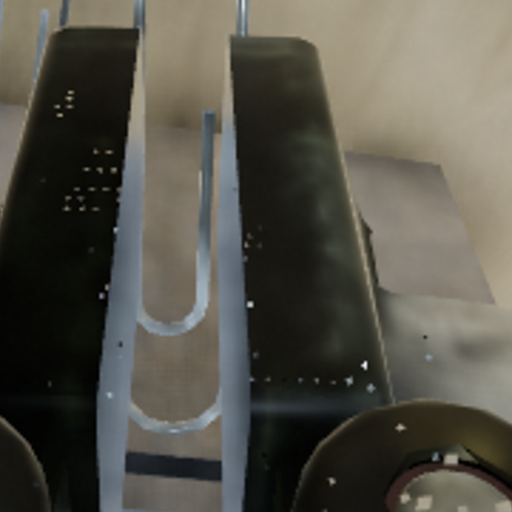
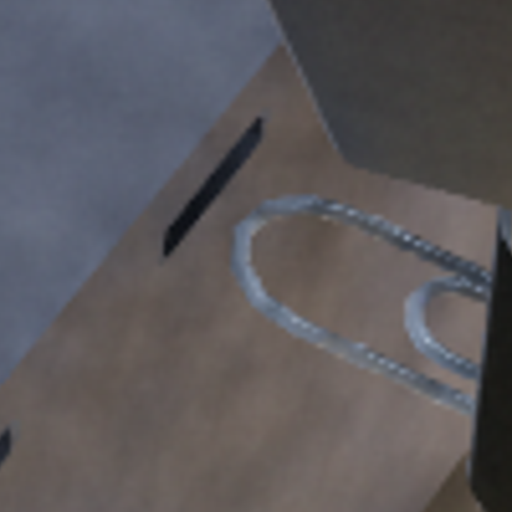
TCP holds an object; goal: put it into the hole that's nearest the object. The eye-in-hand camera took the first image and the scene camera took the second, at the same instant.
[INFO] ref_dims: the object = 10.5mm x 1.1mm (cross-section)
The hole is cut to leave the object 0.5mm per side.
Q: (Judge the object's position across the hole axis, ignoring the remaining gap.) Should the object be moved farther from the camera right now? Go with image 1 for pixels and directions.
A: No
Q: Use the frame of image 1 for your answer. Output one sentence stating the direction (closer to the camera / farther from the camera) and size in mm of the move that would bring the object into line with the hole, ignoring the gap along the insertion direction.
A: Move it 2.2 mm closer to the camera.
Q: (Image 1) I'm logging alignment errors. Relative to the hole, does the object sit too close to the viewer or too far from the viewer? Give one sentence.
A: It sits too far from the viewer.
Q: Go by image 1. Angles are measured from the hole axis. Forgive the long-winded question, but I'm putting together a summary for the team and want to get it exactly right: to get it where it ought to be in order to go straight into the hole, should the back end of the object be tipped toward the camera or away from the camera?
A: Toward
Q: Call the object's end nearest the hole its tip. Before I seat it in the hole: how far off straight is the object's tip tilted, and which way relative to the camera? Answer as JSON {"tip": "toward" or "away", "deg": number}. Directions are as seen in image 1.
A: {"tip": "toward", "deg": 12.5}
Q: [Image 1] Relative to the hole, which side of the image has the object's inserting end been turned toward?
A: Right
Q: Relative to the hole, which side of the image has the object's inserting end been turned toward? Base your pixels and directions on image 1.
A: Right
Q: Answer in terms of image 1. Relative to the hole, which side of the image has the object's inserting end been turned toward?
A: Right
